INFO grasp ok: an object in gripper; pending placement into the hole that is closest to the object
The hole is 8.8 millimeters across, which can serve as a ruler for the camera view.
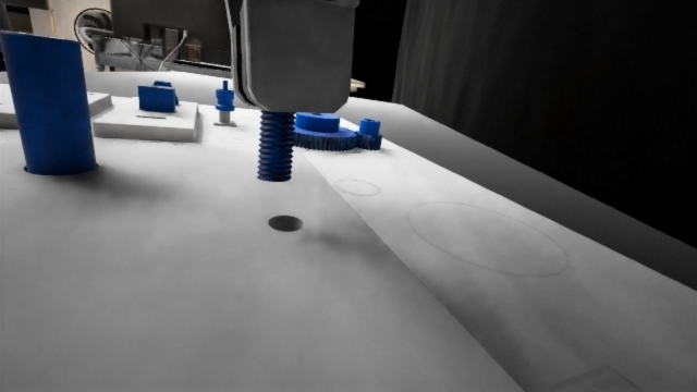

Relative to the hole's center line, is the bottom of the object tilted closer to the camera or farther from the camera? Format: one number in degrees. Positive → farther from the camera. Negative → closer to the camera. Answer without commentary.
-7

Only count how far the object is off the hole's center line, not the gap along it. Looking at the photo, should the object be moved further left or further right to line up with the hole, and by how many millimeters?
Further right, 3.8 mm
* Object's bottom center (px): [274, 178]
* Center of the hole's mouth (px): [286, 222]
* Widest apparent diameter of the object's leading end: 35 px
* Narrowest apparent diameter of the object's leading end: 7 px
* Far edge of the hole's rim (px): [286, 215]
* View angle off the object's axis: 78°
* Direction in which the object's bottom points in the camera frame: [-0.12, 0.97, 0.23]
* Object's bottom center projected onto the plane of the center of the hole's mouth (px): [271, 222]
